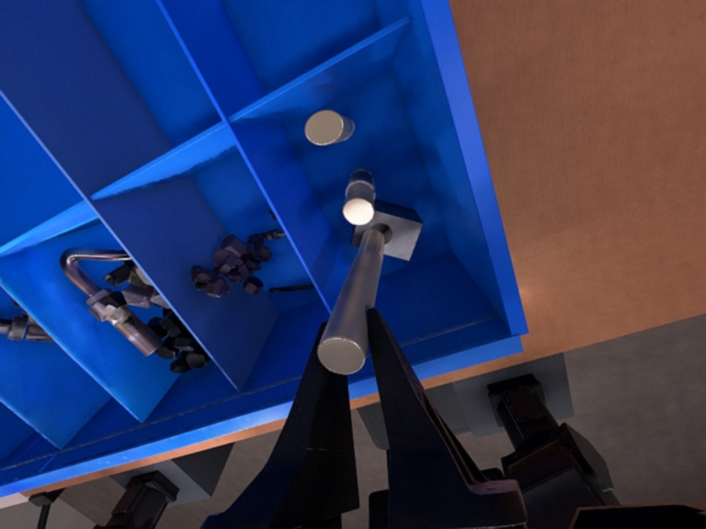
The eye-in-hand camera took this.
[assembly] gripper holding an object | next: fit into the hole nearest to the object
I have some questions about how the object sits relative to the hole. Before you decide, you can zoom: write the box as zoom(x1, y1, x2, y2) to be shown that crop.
zoom(330, 180, 430, 280)
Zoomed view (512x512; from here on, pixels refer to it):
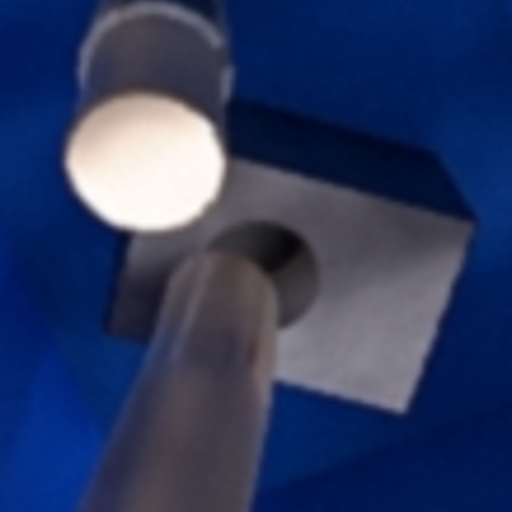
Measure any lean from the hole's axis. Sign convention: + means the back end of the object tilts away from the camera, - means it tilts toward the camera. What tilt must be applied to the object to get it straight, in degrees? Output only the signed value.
+2
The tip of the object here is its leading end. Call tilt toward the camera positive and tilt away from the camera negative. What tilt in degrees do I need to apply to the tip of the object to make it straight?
+2°
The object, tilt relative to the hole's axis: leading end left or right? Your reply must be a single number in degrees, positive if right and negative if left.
+6
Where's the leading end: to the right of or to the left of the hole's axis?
Left
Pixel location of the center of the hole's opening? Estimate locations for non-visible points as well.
(259, 277)
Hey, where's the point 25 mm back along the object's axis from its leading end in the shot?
(207, 356)
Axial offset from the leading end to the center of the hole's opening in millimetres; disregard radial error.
8.8 mm
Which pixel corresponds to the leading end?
(223, 302)
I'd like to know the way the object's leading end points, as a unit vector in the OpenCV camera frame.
[0.15, -0.40, 0.91]
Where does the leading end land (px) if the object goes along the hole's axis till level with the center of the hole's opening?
(221, 284)
